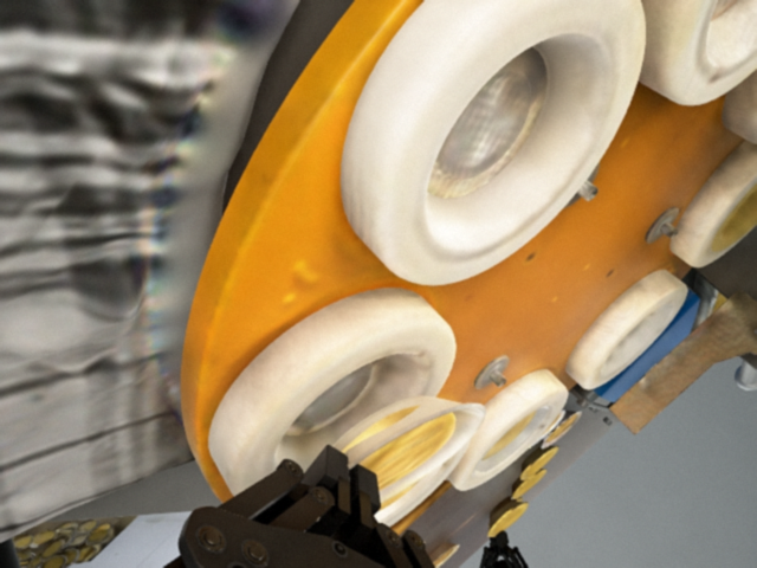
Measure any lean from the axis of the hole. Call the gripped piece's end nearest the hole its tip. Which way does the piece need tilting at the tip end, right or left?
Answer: Left
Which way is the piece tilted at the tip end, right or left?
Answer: Right
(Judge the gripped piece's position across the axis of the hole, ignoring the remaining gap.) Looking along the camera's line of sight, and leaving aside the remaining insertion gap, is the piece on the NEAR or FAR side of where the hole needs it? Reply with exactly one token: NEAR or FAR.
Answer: NEAR
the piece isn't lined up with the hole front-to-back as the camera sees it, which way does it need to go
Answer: back, away from the camera
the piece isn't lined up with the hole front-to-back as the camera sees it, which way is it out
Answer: forward, toward the camera
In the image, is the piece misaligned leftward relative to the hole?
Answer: No
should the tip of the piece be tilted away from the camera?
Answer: yes
